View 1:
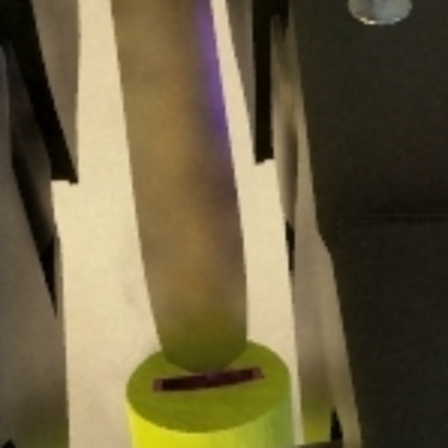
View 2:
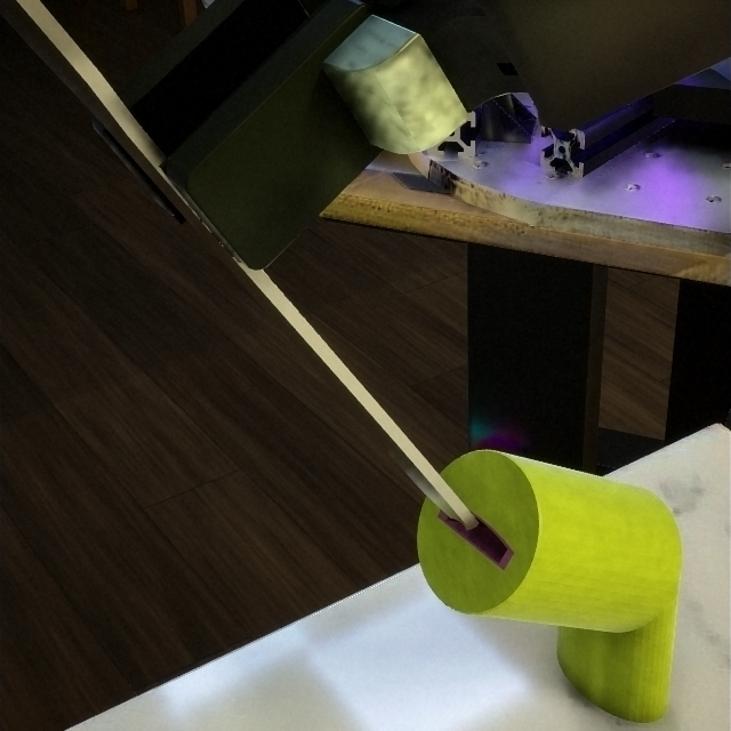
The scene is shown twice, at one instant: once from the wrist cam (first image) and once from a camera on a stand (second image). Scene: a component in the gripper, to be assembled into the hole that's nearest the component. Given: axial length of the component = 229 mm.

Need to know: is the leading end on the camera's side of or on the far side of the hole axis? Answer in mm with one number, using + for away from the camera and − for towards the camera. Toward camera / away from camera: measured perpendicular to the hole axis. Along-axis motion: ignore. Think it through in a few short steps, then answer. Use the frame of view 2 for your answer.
View 2: leading end at (464, 520), hole at (475, 530)
View 1: leading end at (207, 368), hole at (207, 381)
Let g be the gap along the axis, d the offset away from view 2's camera, and s the offset downward in view 2
s ≈ -1.6 mm
In view 2 it looks 2.5 mm out along the axis: 0.67 g + 0.74 d = 2.5
In view 1 it looks 0.2 mm across the axis (right is positive): 0.93 d - 0.38 s = 0.2
Solving: g = 4.2 mm, d = -0.4 mm
So: -0.4
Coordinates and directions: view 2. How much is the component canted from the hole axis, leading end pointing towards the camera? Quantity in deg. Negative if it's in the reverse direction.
-11
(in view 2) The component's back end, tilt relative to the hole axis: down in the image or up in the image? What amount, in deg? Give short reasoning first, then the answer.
Leading end at (464, 520)
50 mm back along its center line: (348, 385)
If it were straight, that would be at (277, 485)
The difference has a component of 109.8 px up in the image
At about 5.6 px/mm, that's 109.8 / 5.6 = 19.6 mm
Its back end leans asin(19.6 / 50) = 23° that way, so its leading end points down in the image
So: Up, 23 deg
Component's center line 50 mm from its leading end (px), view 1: (186, 205)
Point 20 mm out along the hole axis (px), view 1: (198, 296)
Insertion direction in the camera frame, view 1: [0.07, 0.88, 0.47]
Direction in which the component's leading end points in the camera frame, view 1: [0.04, 0.60, 0.80]
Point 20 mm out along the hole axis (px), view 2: (407, 518)
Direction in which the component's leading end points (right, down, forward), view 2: [0.46, 0.56, 0.69]
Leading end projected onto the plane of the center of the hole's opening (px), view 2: (478, 523)
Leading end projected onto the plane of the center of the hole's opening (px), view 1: (209, 385)
